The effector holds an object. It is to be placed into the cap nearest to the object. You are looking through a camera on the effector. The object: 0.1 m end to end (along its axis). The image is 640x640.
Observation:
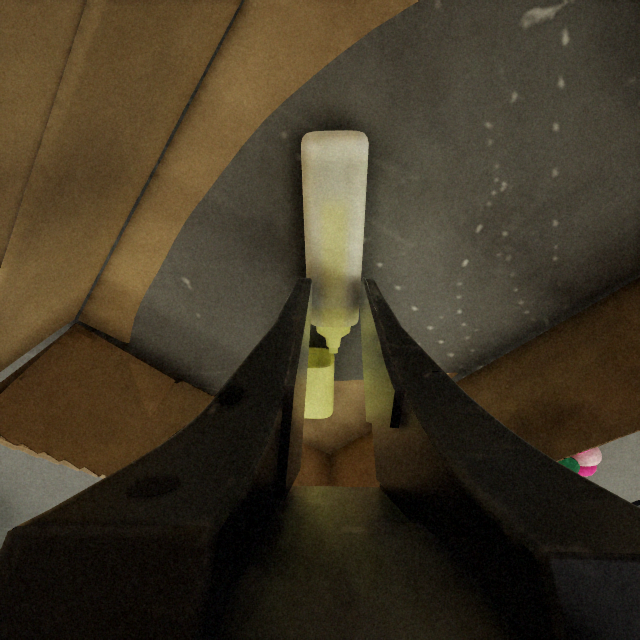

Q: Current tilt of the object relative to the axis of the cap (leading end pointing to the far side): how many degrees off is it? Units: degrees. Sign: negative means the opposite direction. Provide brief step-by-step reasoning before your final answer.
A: If it were straight, the object would be seen about 48° from end-on
It's seen about 47° from end-on
Its back end leans 48 - 47 = 1° to the near side, so its leading end points to the far side
Answer: 1
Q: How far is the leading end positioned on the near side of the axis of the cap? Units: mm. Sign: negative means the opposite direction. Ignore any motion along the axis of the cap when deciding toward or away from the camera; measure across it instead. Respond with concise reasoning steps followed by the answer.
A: Leading end at (333, 352), cap at (311, 357)
Gap along the axis ≈ 1.8 mm
Pushed straight in, it lands at (333, 355)
Its miss has a component of 1.7 px to the far side
Scale that way ≈ 1.3 px/mm
Offset = 1.7 / 1.3 = 1.3 mm
Answer: -1.3
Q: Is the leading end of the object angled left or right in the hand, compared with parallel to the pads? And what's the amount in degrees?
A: right, 1°
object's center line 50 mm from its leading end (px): (333, 266)
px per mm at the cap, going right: 1.9
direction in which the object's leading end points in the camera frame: [0.02, 0.79, 0.61]
